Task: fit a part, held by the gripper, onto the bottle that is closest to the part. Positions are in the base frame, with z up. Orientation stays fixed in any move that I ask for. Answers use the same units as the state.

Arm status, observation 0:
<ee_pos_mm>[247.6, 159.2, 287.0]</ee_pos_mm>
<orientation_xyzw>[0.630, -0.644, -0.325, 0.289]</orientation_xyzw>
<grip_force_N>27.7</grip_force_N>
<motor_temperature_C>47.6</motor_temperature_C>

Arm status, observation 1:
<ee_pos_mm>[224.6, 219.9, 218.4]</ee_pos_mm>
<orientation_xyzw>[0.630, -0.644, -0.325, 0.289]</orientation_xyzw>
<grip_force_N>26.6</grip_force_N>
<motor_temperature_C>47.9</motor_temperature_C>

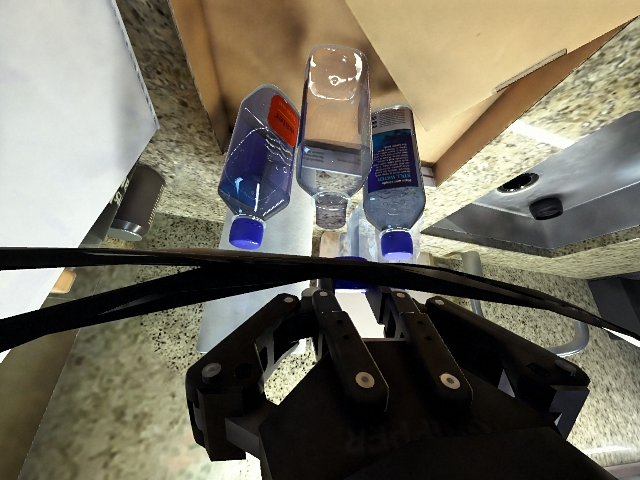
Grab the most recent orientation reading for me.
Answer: [0.630, -0.644, -0.325, 0.289]
